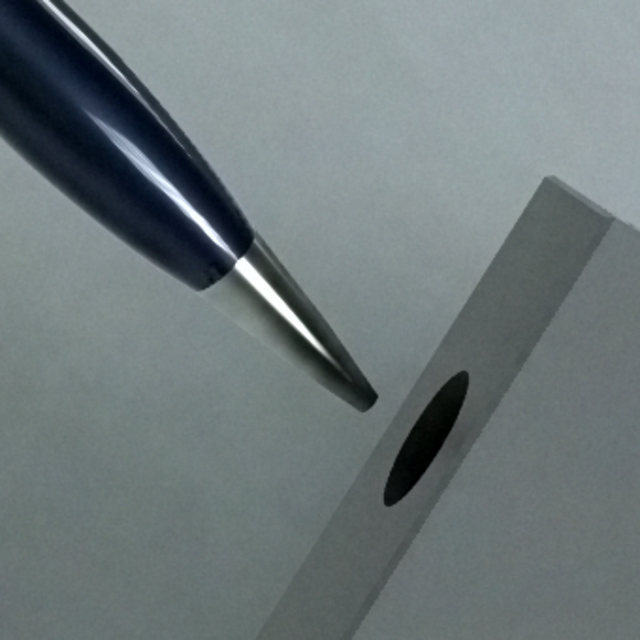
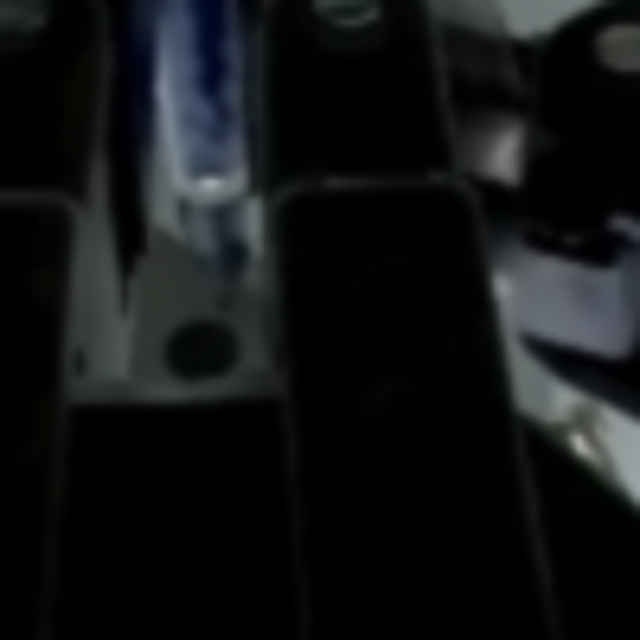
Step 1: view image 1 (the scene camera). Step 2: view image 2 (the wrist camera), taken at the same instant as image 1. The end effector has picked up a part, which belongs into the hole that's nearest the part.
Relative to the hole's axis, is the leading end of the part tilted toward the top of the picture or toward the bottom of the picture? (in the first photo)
Down

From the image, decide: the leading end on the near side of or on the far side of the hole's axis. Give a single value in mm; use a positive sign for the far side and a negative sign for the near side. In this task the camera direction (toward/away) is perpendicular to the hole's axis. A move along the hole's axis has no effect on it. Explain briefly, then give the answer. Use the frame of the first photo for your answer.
The first photo: leading end at (369, 403), hole at (425, 438)
The second photo: leading end at (226, 307), hole at (202, 351)
Let g be the gap along the axis, d the offset away from the first photo's camera, and s the offset downward in the first photo
s ≈ 0.0 mm
In the first photo it looks 4.9 mm out along the axis: 0.98 g + 0.22 d = 4.9
In the second photo it looks 4.5 mm across the axis (right is positive): 0.72 d - 0.69 s = 4.5
Solving: g = 3.6 mm, d = 6.2 mm
Final answer: 6.2

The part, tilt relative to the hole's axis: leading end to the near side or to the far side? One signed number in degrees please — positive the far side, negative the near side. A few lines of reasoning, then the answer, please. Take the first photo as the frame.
If it were straight, the part would be seen about 78° from end-on
It's seen about 68° from end-on
Its back end leans 78 - 68 = 10° to the near side, so its leading end points to the far side
Final answer: 10
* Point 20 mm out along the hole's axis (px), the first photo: (191, 296)
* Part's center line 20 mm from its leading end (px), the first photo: (185, 222)
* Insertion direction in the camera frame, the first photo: [0.85, 0.52, 0.12]
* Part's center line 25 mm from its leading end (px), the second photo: (220, 238)
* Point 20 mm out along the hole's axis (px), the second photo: (187, 264)
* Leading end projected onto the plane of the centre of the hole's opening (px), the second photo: (228, 322)
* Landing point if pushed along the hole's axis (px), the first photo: (410, 428)
